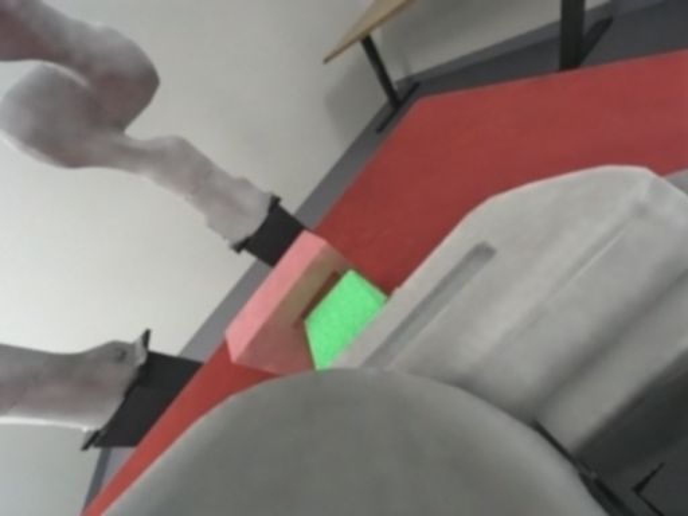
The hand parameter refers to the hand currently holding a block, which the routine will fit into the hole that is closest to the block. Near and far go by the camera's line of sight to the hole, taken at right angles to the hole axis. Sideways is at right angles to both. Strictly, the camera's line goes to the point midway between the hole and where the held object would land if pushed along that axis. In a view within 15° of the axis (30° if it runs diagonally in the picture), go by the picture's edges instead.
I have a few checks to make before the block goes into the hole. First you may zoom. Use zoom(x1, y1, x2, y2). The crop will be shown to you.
zoom(230, 220, 400, 390)
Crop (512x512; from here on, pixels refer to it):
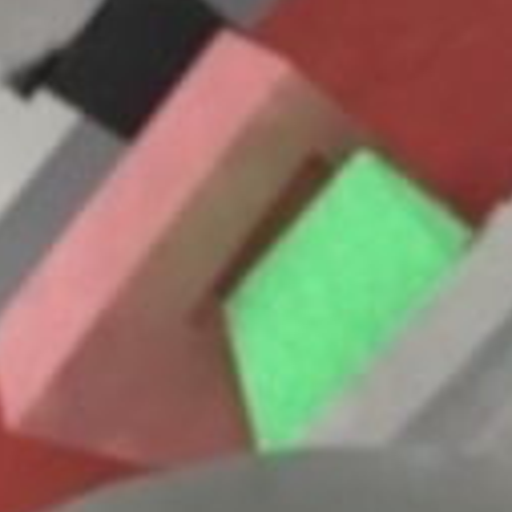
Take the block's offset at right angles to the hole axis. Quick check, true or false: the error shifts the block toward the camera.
False
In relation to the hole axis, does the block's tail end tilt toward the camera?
yes
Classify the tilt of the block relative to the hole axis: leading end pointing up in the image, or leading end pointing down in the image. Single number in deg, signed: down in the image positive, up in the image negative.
-13
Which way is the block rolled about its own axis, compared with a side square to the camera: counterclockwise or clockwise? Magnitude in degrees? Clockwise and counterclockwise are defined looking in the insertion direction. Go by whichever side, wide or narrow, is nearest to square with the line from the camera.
21° counterclockwise
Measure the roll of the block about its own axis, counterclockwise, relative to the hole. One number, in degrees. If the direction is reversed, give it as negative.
2
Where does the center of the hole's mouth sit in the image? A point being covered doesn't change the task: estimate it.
x=316, y=272
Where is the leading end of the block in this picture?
x=362, y=273
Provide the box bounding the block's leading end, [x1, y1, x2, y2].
[221, 145, 487, 380]
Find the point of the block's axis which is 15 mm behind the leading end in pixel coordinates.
x=381, y=306
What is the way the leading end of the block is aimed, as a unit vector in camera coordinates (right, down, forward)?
[-0.31, -0.38, 0.87]
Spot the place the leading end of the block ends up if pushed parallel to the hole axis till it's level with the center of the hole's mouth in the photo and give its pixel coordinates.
x=341, y=254
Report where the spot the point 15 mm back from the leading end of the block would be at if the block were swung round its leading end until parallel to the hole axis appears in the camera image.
x=394, y=301
